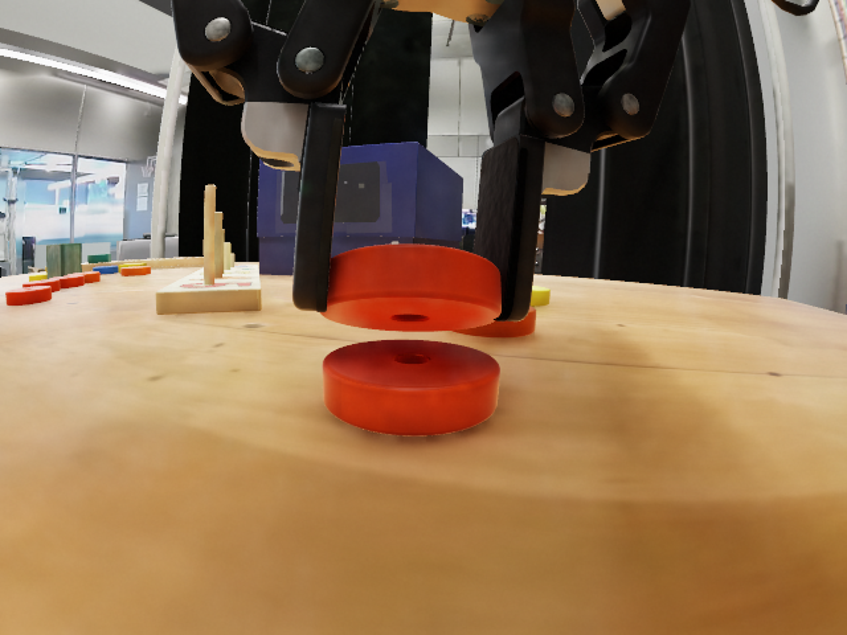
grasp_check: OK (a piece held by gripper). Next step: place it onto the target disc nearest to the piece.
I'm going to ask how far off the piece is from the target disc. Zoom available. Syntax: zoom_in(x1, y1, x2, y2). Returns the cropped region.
zoom_in(260, 190, 590, 520)
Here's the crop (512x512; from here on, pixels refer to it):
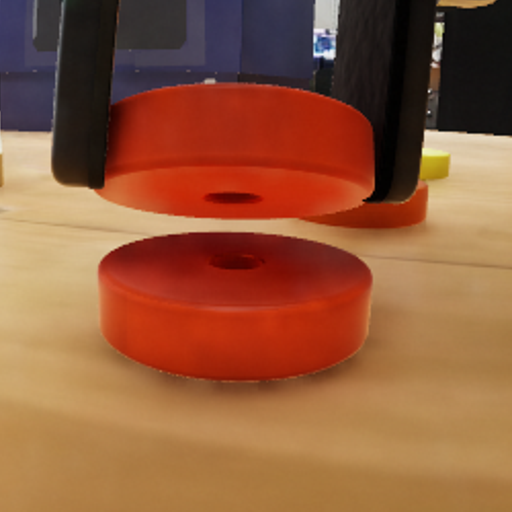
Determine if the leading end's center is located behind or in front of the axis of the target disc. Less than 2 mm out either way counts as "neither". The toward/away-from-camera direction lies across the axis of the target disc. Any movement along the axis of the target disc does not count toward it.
neither
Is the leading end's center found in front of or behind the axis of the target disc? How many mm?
in front, 0.8 mm
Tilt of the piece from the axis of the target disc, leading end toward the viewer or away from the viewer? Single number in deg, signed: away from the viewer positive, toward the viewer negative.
-21
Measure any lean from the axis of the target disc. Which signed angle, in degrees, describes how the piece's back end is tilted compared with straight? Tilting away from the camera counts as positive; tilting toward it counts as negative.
+21°
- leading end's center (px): (232, 198)
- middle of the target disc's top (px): (235, 261)
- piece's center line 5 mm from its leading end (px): (233, 161)
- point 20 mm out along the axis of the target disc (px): (240, 111)
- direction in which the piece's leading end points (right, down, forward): [-0.01, 0.98, -0.19]
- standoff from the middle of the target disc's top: 8.7 mm
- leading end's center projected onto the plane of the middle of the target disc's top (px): (230, 262)
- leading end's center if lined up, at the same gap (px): (237, 197)
